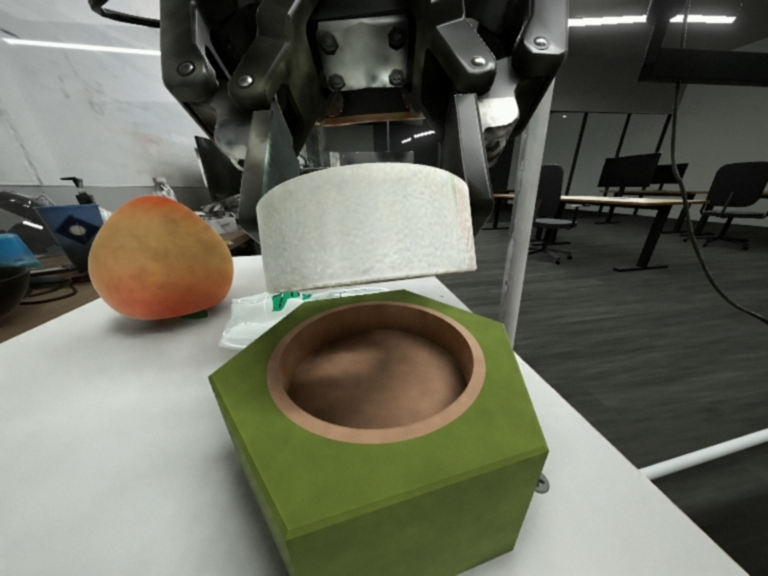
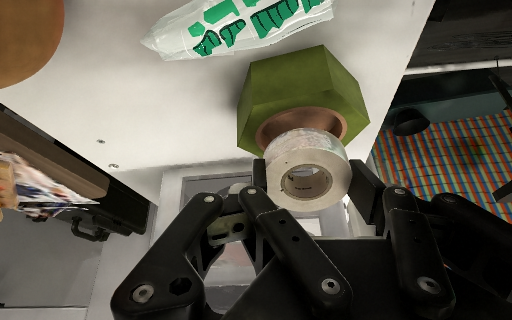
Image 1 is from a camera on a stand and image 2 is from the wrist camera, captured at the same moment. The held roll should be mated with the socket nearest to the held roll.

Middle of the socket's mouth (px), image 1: (377,345)
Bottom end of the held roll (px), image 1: (373,282)
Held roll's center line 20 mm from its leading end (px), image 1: (365,211)
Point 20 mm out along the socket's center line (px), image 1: (374,285)
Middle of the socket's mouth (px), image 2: (300,136)
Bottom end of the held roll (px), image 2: (303,162)
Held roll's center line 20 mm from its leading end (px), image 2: (306,183)
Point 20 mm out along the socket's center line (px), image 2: (304,161)
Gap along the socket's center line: 21 mm
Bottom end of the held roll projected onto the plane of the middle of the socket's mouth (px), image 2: (299,135)
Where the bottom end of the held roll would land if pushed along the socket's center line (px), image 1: (375,344)
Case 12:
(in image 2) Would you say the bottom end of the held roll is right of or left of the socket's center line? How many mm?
0 mm
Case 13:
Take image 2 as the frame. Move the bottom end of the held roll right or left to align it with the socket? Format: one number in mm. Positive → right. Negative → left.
0
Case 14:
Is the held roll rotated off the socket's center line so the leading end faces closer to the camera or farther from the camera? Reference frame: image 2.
Farther
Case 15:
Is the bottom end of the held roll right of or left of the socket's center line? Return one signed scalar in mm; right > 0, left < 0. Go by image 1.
0
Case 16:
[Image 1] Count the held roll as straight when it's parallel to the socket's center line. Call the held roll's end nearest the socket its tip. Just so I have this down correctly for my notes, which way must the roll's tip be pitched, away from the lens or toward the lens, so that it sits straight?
Away
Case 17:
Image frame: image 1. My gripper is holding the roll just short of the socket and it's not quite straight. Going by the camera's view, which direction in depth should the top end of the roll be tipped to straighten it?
Toward the camera
